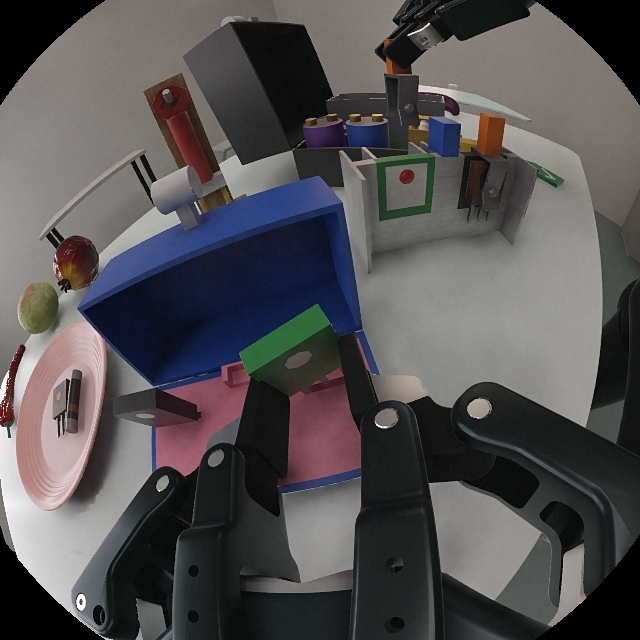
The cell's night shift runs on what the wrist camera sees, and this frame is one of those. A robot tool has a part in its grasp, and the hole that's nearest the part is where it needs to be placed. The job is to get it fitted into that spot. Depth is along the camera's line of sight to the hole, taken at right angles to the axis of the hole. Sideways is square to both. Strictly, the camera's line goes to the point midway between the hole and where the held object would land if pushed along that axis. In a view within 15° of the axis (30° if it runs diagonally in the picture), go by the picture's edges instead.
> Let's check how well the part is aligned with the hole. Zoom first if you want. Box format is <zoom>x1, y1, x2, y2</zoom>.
<zoom>240, 280, 390, 430</zoom>
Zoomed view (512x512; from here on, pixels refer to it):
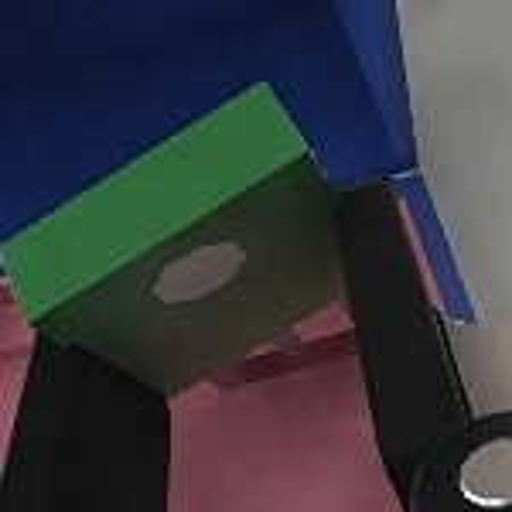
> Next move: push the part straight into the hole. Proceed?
Not yet. Swing the part's back end 8.4° right and 3.7° away from the camera, pivoting on its leading end. Turn it 13.3° clockwise, as seen from its back end. Then push it straight in.
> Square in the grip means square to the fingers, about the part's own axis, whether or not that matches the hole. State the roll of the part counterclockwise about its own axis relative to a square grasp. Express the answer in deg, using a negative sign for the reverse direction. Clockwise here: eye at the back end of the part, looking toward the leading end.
14.0
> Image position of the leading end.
(299, 349)
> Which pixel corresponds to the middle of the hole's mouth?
(300, 356)
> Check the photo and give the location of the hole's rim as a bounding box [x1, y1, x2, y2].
[217, 323, 382, 389]
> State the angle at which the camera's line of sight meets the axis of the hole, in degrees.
22.2°
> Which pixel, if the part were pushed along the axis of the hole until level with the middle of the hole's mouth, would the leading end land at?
(302, 356)
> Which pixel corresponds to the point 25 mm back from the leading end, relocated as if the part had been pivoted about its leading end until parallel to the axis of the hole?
(268, 273)
